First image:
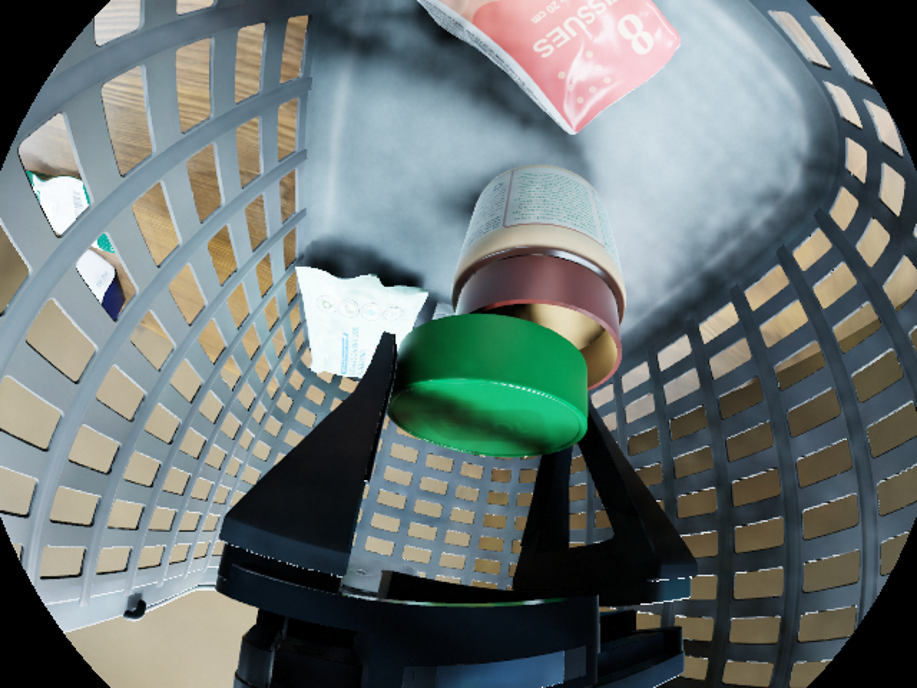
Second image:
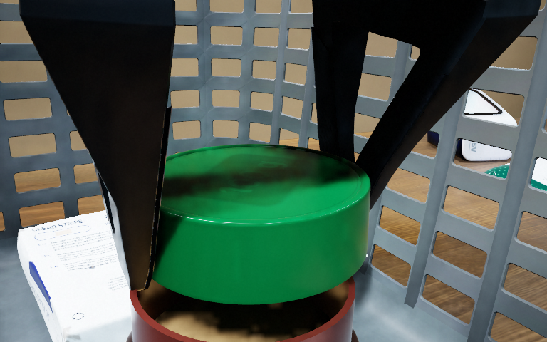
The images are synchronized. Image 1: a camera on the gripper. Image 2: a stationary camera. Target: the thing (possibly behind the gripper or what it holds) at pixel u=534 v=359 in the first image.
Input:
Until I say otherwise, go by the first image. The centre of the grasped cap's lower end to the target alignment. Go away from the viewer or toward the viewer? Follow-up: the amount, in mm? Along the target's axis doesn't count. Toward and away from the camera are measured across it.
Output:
7.8 mm toward
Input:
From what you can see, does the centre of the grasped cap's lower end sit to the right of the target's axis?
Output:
no
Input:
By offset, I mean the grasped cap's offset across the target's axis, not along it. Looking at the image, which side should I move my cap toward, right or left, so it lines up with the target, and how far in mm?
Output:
Right, 14.3 mm
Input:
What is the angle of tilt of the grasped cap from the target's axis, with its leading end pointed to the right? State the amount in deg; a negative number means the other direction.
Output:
-2
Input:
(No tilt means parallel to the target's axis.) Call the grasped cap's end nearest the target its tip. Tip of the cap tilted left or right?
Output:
Left
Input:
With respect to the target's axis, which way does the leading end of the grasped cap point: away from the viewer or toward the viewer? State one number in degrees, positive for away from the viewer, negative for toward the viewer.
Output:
0
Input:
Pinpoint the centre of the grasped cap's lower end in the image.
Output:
(490,374)
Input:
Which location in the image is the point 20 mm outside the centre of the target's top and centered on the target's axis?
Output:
(529,413)
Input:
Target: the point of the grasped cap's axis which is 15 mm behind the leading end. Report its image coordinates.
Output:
(486,413)
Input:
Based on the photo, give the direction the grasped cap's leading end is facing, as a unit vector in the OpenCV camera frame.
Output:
[0.15, -0.82, 0.55]
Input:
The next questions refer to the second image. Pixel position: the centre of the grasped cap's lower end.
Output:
(253,238)
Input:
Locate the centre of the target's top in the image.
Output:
(244,277)
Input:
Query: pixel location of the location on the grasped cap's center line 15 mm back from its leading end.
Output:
(252,191)
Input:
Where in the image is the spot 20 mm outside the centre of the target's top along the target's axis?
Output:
(245,207)
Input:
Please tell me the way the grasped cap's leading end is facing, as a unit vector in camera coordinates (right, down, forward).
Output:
[-0.01, 0.95, 0.32]
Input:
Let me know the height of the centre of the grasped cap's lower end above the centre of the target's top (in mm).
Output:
3.6
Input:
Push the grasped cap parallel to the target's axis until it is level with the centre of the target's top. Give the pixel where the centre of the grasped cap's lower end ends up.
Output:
(252,249)
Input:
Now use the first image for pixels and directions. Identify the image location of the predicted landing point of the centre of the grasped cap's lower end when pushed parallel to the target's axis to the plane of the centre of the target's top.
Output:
(492,365)
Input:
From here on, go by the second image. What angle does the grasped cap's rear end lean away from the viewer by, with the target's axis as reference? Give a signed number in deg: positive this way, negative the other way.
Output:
-1
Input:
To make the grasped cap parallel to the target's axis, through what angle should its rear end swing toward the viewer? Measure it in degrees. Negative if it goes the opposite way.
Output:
-1
